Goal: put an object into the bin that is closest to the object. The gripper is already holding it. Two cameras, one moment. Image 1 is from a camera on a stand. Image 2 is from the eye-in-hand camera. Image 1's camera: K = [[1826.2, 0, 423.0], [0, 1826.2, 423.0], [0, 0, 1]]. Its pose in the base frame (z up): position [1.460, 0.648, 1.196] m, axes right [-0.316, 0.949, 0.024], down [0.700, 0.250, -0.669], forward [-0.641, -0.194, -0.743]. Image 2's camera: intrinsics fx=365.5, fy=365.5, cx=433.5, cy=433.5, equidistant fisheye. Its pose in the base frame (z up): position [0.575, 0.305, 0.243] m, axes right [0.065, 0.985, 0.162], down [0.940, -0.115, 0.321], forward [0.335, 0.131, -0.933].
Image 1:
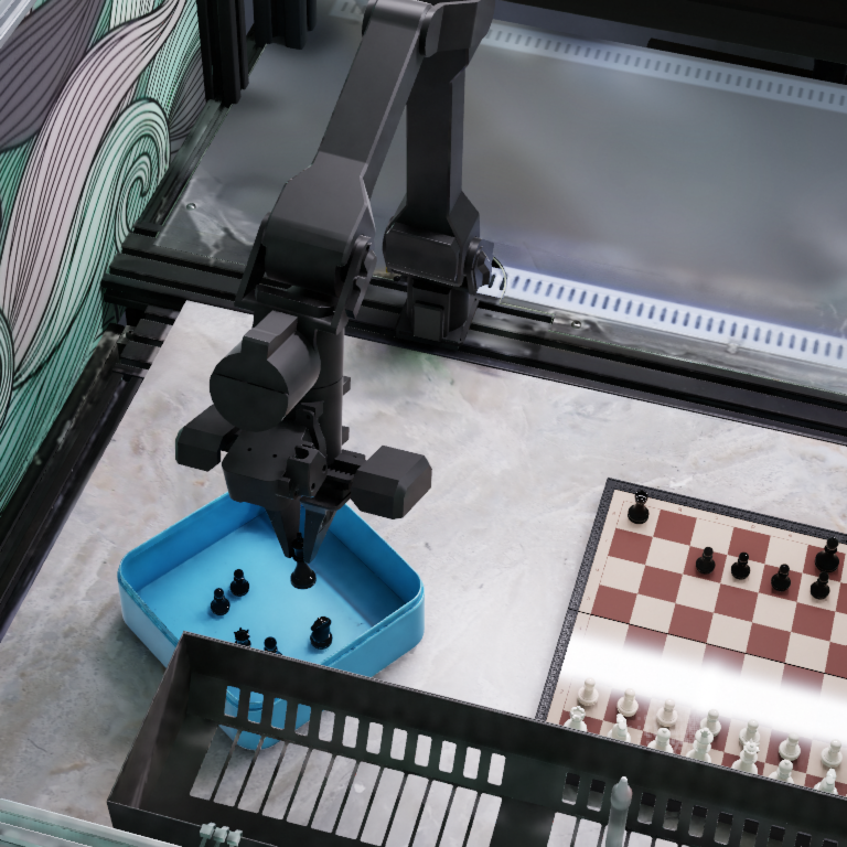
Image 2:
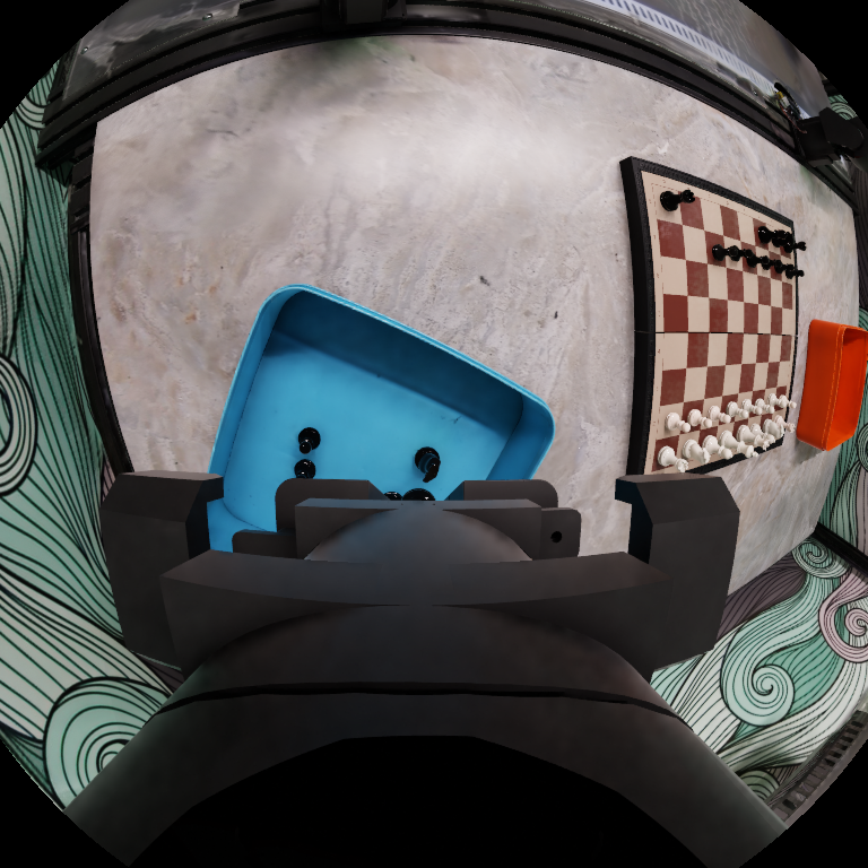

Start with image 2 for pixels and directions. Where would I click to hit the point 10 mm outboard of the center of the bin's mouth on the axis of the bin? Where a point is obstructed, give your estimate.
(362, 503)
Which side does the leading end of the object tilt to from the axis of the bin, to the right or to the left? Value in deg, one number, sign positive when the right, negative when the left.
7
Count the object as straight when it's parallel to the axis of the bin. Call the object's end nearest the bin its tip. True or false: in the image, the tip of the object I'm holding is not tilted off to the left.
True
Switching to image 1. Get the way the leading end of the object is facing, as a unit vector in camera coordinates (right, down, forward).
[0.03, 0.81, 0.59]
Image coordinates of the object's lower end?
(303, 581)
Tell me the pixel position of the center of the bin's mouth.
(270, 575)
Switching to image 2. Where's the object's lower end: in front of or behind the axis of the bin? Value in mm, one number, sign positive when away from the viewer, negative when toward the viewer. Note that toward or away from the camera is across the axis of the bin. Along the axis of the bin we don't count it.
4.1
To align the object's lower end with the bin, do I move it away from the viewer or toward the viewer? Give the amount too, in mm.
toward, 4.1 mm
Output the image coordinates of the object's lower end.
(418, 504)
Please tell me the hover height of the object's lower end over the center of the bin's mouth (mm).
11.3 mm
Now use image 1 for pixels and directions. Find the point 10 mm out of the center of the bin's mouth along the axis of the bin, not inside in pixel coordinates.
(269, 567)
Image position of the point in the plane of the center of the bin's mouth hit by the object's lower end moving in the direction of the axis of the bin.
(303, 590)
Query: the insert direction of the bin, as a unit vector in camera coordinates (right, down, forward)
[-0.02, 0.67, 0.74]
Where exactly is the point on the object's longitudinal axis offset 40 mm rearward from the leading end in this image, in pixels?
(299, 541)
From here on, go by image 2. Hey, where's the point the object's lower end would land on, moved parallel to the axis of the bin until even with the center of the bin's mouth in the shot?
(415, 495)
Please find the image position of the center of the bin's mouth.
(363, 494)
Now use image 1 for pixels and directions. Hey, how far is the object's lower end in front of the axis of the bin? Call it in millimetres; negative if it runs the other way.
16.2
